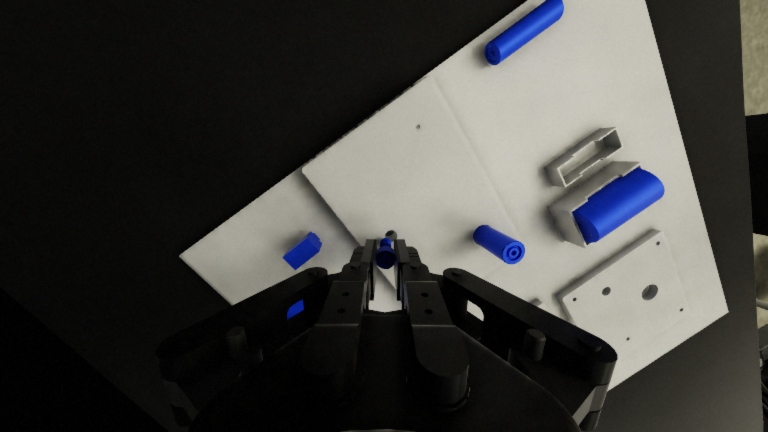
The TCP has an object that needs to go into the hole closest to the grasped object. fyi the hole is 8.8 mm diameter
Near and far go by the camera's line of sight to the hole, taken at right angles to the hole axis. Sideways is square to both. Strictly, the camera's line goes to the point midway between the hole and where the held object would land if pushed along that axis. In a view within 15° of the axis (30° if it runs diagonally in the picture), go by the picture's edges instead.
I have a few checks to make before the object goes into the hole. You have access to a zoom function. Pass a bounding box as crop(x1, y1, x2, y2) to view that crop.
crop(330, 200, 430, 300)
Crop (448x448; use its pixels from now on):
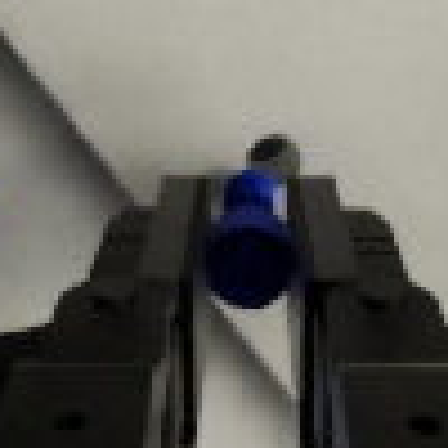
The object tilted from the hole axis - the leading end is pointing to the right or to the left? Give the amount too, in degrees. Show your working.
Leading end at (249, 192)
20 mm back along its center line: (248, 243)
If it were straight, that would be at (267, 239)
The difference has a component of 18.9 px to the left
At about 6.81 px/mm, that's 18.9 / 6.81 = 2.8 mm
Its back end leans asin(2.8 / 20) = 8° that way, so its leading end points to the right
Final answer: 8° right
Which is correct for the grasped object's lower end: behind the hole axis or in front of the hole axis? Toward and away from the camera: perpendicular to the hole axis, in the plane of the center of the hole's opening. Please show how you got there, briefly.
Leading end at (249, 192), hole at (273, 162)
Gap along the axis ≈ 0.7 mm
Pushed straight in, it lands at (248, 191)
Its miss has a component of 16.1 px away from the viewer
Scale that way ≈ 5.66 px/mm
Offset = 16.1 / 5.66 = 2.8 mm
Final answer: behind
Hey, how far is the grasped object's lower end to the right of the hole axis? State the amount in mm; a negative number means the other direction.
-5.7
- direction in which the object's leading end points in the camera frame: [0.01, -0.27, 0.96]
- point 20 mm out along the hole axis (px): (295, 205)
